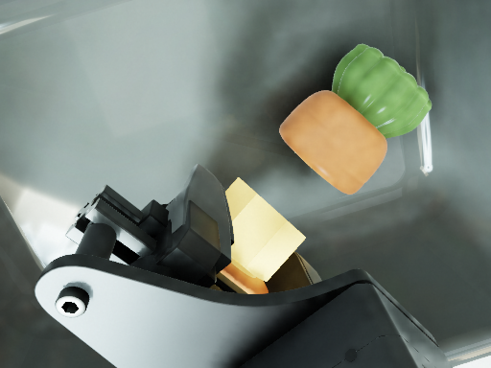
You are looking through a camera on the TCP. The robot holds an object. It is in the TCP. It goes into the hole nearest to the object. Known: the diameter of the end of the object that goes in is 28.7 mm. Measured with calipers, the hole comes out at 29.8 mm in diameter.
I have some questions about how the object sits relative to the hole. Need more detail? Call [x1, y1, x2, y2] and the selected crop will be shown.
[200, 110, 370, 280]
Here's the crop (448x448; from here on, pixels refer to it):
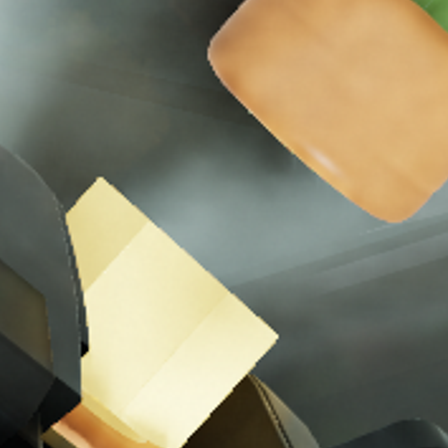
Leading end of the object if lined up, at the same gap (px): [212, 234]
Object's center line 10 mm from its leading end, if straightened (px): [137, 311]
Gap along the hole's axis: 0.0179 m
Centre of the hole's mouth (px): [297, 140]
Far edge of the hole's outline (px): [303, 133]

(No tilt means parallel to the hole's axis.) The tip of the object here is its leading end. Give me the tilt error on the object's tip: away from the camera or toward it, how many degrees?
Away from the camera, 14°
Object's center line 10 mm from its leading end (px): [136, 314]
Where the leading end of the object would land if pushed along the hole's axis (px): [286, 148]

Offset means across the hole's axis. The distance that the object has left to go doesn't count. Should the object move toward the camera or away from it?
away

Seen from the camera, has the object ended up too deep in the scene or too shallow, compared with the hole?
Too shallow
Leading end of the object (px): [189, 254]
